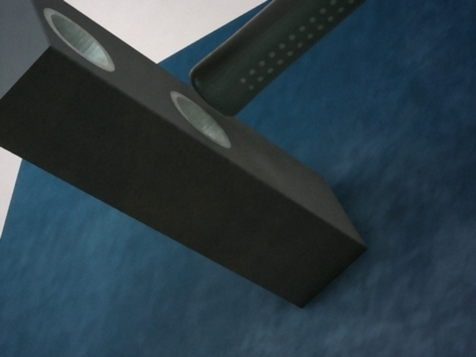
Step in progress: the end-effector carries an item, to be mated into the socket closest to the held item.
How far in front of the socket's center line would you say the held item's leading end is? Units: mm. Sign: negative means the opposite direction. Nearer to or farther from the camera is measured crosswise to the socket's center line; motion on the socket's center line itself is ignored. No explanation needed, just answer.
1.2
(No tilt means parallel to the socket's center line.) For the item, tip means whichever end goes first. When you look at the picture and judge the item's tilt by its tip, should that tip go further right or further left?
The tip should go further right.
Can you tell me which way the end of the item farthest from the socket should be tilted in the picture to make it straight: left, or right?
Left
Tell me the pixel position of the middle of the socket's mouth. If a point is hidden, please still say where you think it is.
(201, 119)
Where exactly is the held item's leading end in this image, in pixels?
(207, 97)
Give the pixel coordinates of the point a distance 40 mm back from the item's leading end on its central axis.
(292, 24)
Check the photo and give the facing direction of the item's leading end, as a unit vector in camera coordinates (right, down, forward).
[-0.74, 0.62, 0.26]
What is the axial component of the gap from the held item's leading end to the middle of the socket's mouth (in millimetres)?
8.0 mm
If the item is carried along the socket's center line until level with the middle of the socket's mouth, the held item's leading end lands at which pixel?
(192, 112)
